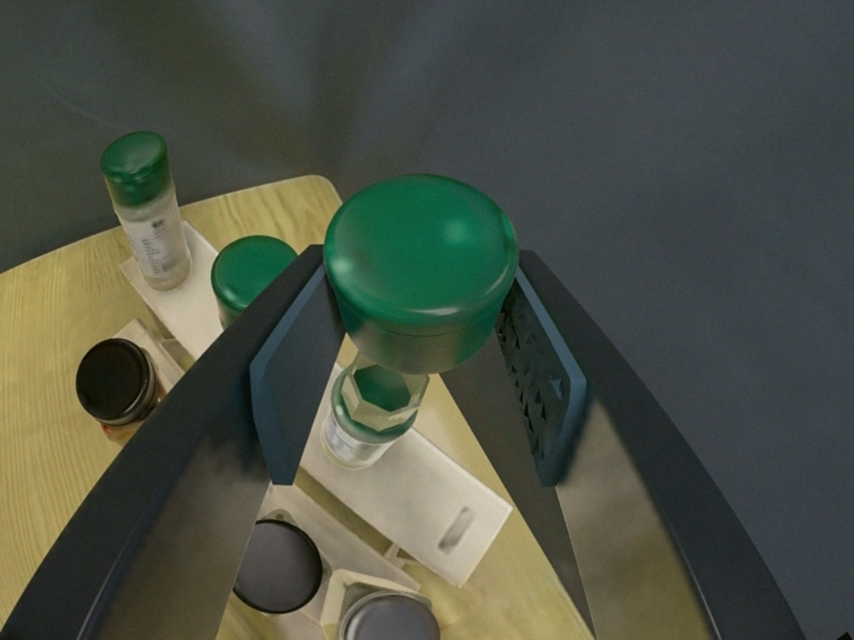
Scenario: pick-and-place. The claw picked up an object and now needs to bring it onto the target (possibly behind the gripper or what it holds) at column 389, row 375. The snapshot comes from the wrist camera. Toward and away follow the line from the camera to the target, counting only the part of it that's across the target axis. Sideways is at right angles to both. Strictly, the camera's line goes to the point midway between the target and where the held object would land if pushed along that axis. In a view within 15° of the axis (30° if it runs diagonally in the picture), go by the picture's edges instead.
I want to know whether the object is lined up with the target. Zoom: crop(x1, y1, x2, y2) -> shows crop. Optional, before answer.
crop(220, 110, 580, 470)
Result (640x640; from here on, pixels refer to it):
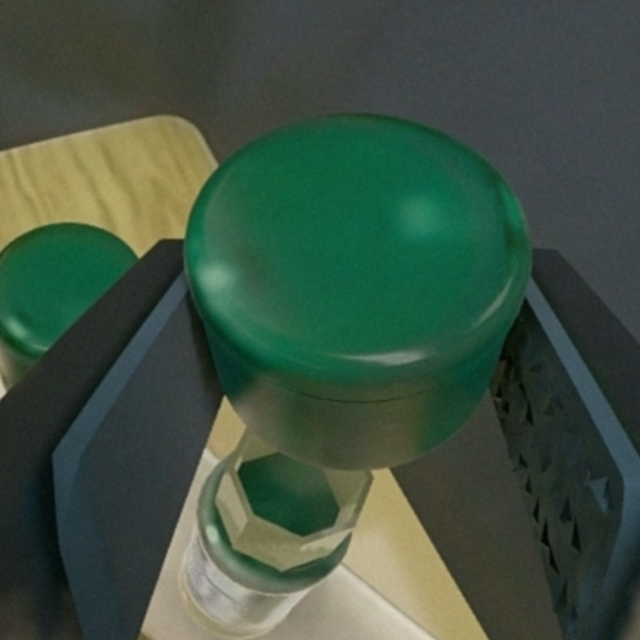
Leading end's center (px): [354, 343]
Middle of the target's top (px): [301, 472]
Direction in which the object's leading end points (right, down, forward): [-0.03, 0.49, 0.87]
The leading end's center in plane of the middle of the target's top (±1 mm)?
No
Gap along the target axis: 5.46 cm
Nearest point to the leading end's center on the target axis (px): [392, 316]
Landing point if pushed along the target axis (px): [274, 494]
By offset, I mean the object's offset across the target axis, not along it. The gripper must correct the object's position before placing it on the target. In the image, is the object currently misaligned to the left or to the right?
To the left
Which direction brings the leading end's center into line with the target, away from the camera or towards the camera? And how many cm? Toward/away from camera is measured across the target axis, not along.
Away, 0.68 cm
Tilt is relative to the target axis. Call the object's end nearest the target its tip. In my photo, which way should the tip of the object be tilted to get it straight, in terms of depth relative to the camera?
Toward the camera
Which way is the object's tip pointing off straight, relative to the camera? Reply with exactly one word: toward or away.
away
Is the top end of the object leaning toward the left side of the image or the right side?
Left side
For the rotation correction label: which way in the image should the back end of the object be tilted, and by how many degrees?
Right, 13°
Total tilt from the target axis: 15°
